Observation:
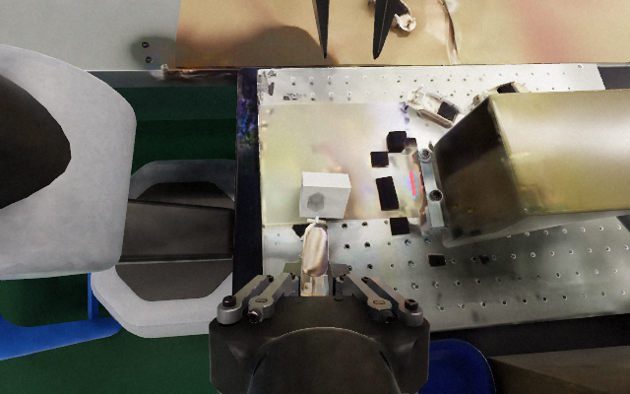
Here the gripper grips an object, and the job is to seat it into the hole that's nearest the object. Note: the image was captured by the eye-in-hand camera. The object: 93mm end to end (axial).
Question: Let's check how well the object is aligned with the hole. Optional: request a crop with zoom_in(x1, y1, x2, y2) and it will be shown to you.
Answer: zoom_in(230, 190, 390, 350)
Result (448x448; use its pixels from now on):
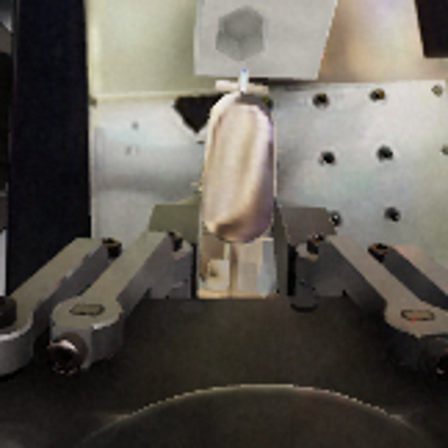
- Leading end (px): (240, 82)
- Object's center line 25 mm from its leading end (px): (237, 137)
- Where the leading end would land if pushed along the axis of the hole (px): (237, 42)
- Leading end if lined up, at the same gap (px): (245, 74)
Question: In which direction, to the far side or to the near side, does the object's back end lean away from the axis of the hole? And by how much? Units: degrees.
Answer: 0°
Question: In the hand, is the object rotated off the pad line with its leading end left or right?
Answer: Right
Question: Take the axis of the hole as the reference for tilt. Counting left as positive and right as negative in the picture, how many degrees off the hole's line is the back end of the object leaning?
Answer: 6°
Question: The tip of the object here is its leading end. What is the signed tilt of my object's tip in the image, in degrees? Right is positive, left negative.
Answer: 6°
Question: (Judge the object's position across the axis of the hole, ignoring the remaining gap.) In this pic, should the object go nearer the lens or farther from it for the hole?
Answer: Nearer
